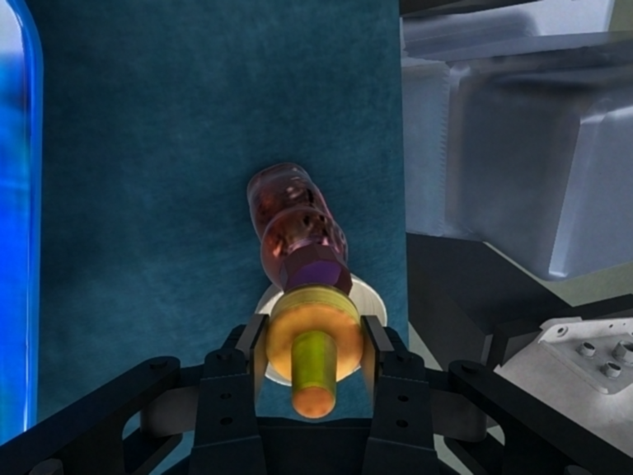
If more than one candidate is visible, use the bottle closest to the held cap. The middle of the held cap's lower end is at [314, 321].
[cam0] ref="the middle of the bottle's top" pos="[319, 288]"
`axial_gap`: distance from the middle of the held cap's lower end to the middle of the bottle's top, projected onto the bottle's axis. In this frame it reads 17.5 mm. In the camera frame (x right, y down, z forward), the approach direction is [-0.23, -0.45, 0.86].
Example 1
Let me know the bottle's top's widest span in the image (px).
70 px
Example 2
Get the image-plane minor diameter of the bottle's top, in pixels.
56 px
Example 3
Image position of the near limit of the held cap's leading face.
[301, 283]
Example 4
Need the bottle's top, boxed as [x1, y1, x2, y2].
[284, 258, 352, 316]
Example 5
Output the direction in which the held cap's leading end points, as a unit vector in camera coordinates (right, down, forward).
[0.00, -0.34, 0.94]
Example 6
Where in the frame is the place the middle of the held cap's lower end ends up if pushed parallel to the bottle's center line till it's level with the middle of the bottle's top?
[306, 298]
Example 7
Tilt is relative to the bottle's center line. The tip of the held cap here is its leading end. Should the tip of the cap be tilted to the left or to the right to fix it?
The tip should be tilted to the left.
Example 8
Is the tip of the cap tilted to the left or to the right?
The tip is tilted to the right.
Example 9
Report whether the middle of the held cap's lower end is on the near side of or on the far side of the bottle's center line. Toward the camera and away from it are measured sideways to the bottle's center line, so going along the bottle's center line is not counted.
Far side
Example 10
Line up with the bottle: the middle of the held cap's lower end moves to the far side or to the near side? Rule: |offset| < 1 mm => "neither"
Near side
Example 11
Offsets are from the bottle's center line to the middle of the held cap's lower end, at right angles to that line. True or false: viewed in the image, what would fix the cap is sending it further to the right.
True
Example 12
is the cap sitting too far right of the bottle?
no
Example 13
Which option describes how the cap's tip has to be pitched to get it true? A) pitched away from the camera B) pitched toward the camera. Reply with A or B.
B
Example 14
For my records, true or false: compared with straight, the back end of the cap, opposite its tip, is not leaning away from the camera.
True
